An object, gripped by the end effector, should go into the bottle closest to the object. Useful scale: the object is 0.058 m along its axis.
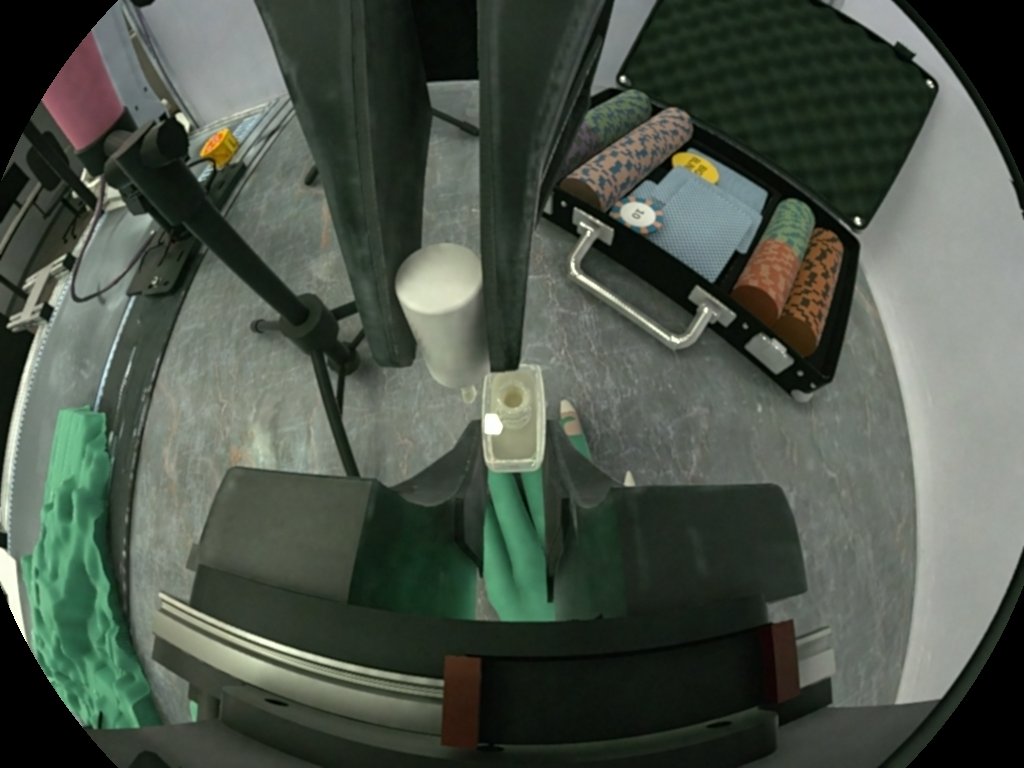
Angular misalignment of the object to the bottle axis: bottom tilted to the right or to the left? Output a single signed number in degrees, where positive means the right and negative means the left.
-3
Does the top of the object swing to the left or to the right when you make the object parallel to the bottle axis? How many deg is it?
left, 3°
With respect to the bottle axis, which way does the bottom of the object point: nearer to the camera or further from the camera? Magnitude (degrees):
nearer, 3°
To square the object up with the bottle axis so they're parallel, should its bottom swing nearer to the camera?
no
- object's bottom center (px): (470, 399)
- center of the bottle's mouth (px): (513, 396)
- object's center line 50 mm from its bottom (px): (445, 301)
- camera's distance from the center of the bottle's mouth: 11.5 cm
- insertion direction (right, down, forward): [0.03, 0.34, 0.94]
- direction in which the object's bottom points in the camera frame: [-0.01, 0.39, 0.92]
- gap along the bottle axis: 1.5 mm
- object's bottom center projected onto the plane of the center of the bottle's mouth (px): (471, 401)
